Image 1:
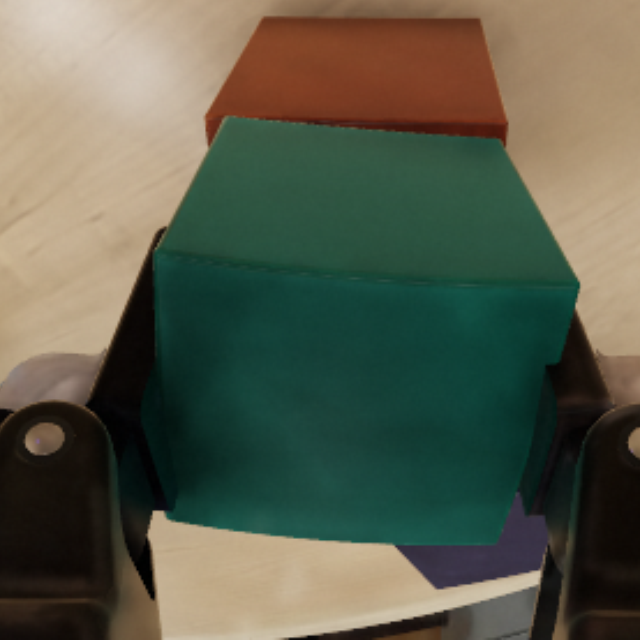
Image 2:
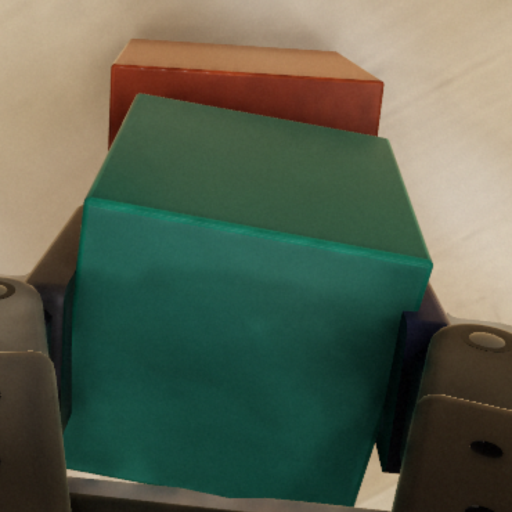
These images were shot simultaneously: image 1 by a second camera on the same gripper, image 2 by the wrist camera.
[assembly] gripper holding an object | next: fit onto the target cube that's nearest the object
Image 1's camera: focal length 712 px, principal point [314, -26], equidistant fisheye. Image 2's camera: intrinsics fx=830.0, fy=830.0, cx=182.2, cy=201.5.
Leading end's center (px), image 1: [351, 249]
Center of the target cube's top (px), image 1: [355, 244]
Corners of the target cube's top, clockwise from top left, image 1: [201, 114], [510, 119], [485, 344], [231, 333]
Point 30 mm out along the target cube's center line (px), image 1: [338, 368]
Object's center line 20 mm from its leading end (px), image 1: [349, 316]
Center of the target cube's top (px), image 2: [237, 205]
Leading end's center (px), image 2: [239, 227]
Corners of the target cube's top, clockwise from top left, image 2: [109, 63], [387, 80], [353, 335], [100, 320]
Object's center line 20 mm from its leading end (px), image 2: [235, 283]
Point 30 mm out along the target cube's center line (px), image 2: [248, 261]
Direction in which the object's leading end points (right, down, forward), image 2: [0.09, -0.42, 0.90]
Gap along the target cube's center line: 5.1 mm
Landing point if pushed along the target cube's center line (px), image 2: [238, 219]
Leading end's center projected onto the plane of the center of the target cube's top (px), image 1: [353, 232]
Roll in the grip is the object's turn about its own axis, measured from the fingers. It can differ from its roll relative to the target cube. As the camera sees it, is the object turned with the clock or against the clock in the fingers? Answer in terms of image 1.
with
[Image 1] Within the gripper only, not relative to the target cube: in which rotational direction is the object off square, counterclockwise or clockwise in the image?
Clockwise
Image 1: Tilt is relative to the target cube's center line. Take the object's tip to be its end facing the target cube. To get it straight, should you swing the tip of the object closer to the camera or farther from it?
closer
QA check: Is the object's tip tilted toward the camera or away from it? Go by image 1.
The tip is tilted 9° away from the camera.
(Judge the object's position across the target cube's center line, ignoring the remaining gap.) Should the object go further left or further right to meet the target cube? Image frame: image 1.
right
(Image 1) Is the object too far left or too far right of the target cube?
left
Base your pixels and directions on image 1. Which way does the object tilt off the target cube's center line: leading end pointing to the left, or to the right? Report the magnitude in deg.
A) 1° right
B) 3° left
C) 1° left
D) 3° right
B
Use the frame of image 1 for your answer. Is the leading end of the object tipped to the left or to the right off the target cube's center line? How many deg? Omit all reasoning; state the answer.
3° left
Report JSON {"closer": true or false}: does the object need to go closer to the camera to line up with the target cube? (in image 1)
{"closer": false}
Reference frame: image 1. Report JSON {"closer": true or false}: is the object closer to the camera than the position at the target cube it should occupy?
{"closer": true}
